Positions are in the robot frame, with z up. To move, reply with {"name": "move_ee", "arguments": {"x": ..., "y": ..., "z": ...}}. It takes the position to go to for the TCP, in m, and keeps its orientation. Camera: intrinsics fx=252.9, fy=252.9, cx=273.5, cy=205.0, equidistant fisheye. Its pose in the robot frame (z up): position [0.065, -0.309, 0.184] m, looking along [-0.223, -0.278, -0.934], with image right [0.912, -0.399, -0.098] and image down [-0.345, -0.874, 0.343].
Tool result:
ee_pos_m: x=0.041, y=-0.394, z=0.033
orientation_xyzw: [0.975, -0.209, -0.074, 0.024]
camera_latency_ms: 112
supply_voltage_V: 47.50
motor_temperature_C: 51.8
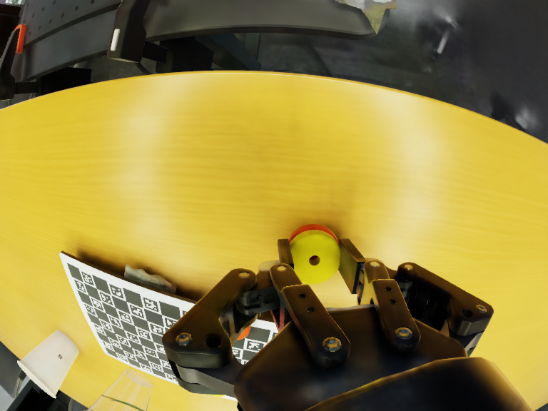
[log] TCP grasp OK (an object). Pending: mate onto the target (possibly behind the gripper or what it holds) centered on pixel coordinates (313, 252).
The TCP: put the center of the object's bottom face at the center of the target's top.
{"name": "move_ee", "arguments": {"x": 0.042, "y": -0.394, "z": 0.030}}

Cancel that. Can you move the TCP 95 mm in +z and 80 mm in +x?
{"name": "move_ee", "arguments": {"x": 0.121, "y": -0.394, "z": 0.128}}
